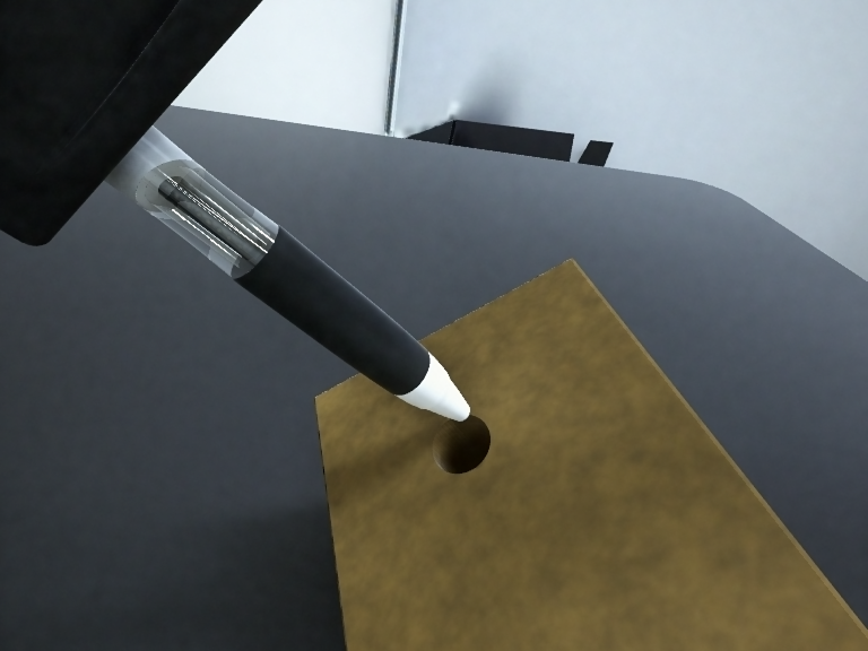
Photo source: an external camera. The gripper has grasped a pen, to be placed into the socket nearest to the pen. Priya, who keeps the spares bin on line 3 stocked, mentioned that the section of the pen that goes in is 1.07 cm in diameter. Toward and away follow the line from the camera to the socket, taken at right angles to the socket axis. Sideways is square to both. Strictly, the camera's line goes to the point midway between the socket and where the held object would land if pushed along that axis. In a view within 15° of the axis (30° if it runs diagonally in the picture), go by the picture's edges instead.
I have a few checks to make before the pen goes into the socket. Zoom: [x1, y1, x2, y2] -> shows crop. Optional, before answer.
[330, 290, 550, 510]
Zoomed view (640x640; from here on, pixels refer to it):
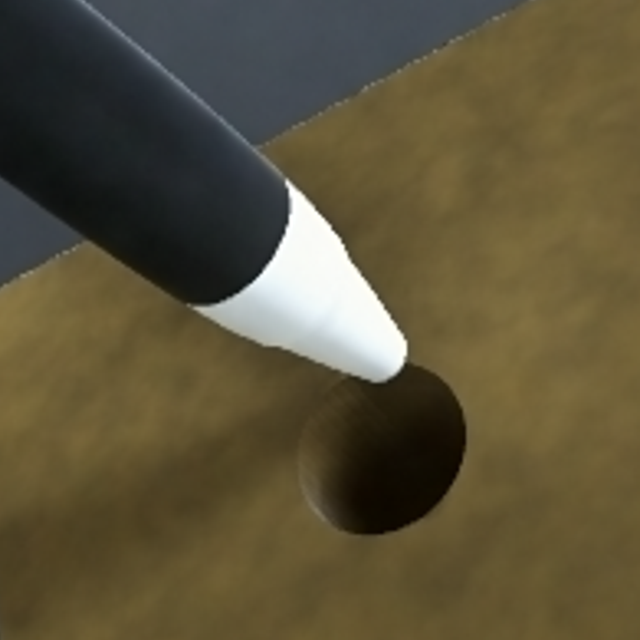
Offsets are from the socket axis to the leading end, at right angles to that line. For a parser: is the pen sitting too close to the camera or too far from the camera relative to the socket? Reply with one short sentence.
It is too far from the camera.
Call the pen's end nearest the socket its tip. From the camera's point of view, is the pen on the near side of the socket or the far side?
The far side.
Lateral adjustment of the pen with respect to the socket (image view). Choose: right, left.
Left
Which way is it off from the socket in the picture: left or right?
Right
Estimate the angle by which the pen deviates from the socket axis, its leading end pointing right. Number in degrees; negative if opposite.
8.2
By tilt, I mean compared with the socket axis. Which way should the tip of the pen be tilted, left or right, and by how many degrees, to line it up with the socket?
Left, 8.2 degrees
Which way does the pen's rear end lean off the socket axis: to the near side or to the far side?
Far side
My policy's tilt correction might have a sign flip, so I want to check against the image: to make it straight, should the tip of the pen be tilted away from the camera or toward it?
The tip should be tilted away from the camera.
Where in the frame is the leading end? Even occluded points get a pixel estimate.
(386, 358)
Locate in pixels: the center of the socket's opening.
(379, 445)
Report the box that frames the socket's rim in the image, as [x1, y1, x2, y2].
[297, 362, 465, 535]
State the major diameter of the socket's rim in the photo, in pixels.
184 px
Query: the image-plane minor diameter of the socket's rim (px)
156 px
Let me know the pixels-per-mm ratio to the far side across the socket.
12.2
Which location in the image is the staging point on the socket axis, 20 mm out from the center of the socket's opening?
(257, 314)
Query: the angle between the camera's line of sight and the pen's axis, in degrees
44.5 deg
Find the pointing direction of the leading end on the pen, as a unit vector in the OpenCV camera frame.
[0.59, 0.54, 0.60]
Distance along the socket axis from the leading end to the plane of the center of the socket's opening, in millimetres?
2.2 mm
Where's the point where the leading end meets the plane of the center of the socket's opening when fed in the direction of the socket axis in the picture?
(397, 371)
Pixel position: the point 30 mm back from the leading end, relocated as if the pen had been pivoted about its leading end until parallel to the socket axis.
(191, 125)
